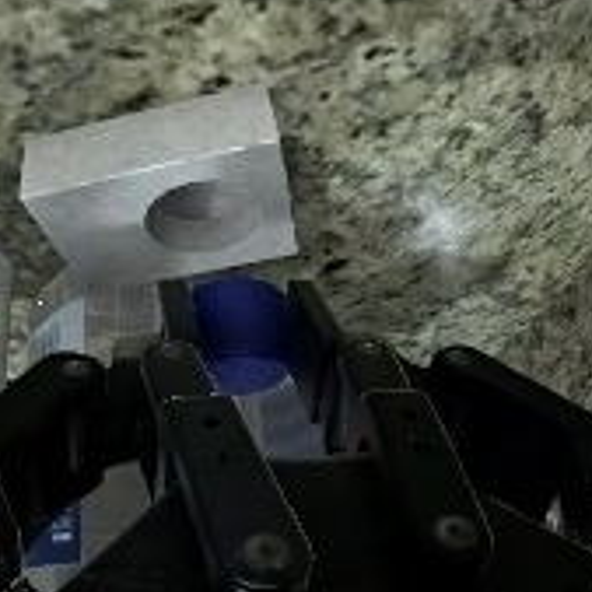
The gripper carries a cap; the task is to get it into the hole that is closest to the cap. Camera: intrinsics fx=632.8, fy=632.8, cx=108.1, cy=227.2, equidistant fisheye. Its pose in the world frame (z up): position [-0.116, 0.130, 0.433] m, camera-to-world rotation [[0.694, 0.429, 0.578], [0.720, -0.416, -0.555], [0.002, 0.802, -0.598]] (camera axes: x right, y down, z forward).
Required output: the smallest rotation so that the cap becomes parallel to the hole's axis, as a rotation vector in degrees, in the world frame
[-1, 2, 0]

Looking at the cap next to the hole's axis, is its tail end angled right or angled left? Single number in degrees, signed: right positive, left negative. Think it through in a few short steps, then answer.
Leading end at (231, 304)
20 mm back along its center line: (237, 371)
If it were straight, that would be at (239, 371)
The difference has a component of 2.0 px left
At about 3.89 px/mm, that's 2.0 / 3.89 = 0.5 mm
Its tail end leans asin(0.5 / 20) = 1° that way, so its leading end points right
Answer: -1

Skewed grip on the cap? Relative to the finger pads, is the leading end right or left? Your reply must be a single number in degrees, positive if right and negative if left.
1

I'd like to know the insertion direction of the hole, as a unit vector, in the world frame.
[0.00, 0.00, -1.00]

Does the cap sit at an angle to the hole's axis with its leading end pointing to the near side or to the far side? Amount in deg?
far side, 1°

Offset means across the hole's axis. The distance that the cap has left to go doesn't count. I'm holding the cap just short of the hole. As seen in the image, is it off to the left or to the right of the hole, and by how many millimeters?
To the right, 5.1 mm
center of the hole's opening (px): (203, 219)
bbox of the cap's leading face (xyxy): [176, 273, 286, 330]
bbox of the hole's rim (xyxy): [144, 180, 262, 252]
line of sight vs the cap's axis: 60°
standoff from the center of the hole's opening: 32.8 mm
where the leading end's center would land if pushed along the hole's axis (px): (219, 209)
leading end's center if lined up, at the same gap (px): (214, 313)
